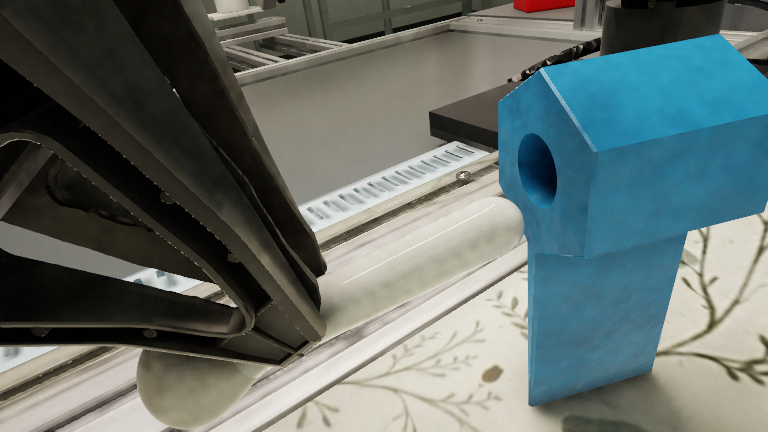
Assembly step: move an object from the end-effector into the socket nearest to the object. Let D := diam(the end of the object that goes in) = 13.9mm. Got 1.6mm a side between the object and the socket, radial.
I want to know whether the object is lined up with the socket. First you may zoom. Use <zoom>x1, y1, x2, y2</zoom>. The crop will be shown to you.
<zoom>260, 30, 610, 380</zoom>
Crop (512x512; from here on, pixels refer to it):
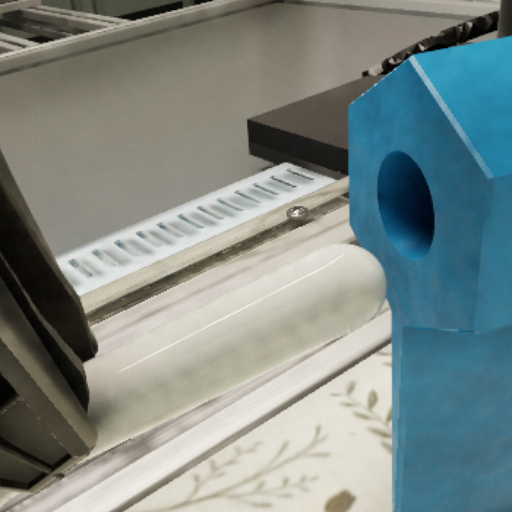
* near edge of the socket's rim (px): [431, 197]
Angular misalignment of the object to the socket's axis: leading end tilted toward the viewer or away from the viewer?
toward
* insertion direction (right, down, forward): [0.97, -0.22, 0.13]
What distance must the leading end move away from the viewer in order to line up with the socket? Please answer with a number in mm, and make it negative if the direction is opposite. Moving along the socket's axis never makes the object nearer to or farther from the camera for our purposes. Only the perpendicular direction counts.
+1.6
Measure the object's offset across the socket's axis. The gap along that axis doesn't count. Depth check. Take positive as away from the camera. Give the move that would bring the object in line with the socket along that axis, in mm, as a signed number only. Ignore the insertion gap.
+1.6
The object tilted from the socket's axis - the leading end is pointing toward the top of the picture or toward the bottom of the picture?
up
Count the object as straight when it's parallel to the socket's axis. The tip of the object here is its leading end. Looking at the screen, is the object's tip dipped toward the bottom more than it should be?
No
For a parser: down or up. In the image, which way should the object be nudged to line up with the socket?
up
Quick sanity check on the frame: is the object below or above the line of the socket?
Below
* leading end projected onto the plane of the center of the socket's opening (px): [421, 257]
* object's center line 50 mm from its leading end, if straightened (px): [52, 344]
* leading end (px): [382, 266]
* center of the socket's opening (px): [403, 206]
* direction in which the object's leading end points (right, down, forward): [0.88, -0.45, -0.17]
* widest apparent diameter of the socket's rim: 111 px
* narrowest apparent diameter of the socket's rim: 54 px
